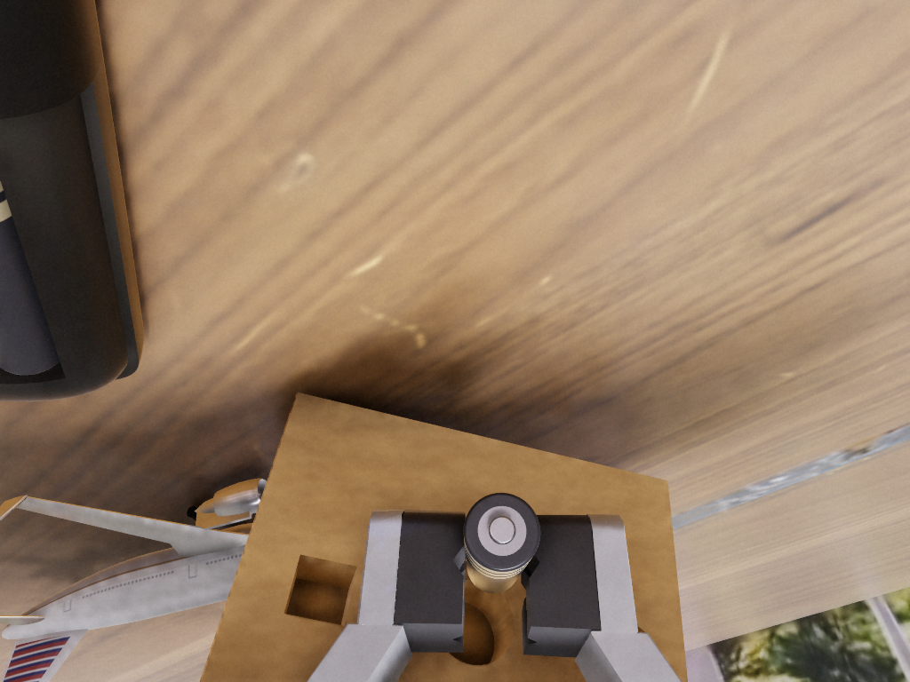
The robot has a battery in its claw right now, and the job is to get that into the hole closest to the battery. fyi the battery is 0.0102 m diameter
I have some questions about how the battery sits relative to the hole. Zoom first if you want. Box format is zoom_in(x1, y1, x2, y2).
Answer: zoom_in(310, 382, 610, 682)
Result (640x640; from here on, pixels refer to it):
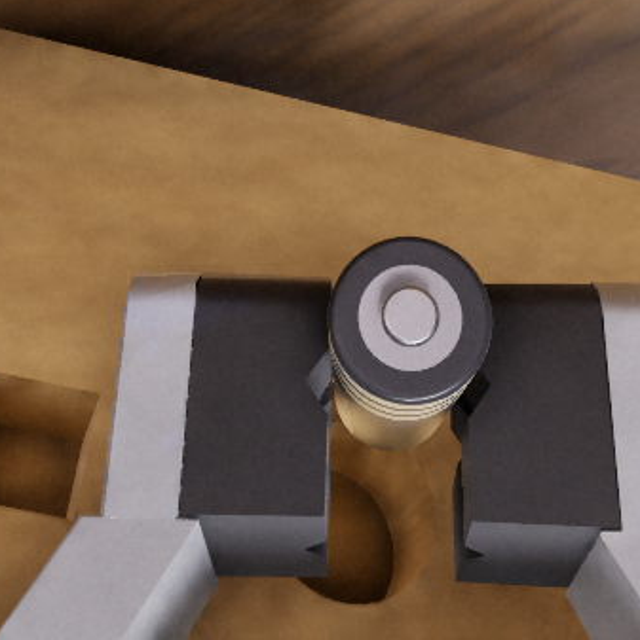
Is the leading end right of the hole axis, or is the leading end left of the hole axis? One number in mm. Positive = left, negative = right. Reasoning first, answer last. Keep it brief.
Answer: Leading end at x=391, y=390, hole at x=351, y=509
Gap along the axis ≈ 10.0 mm
Pushed straight in, it lands at x=361, y=428
Its miss has a component of 10.8 px right
Scale that way ≈ 10.4 px/mm
Offset = 10.8 / 10.4 = 1.0 mm
Final answer: -1.0
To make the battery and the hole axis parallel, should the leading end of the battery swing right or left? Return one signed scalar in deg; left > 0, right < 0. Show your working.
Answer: Leading end at x=391, y=390
30 mm back along its center line: x=402, y=346
If it were straight, that would be at x=507, y=246
The difference has a component of 103.7 px left
At about 13.29 px/mm, that's 103.7 / 13.29 = 7.8 mm
Its tail end leans asin(7.8 / 30) = 15° that way, so its leading end points right
Final answer: 15
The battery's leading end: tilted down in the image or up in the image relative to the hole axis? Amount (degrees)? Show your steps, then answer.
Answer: Leading end at x=391, y=390
30 mm back along its center line: x=402, y=346
If it were straight, that would be at x=507, y=246
The difference has a component of 99.6 px down in the image
At about 13.16 px/mm, that's 99.6 / 13.16 = 7.6 mm
Its tail end leans asin(7.6 / 30) = 15° that way, so its leading end points up in the image
Final answer: 15° up
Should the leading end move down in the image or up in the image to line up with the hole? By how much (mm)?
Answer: 7.5 mm down
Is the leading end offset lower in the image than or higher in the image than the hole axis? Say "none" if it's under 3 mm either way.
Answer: Higher
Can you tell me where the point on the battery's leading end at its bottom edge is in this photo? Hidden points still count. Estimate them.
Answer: x=392, y=451
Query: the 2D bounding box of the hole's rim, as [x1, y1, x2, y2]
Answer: [266, 421, 436, 604]
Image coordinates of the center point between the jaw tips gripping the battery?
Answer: x=394, y=290
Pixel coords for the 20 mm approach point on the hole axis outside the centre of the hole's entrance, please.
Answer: x=417, y=437
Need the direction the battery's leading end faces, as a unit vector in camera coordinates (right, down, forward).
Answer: [0.03, 0.41, 0.91]
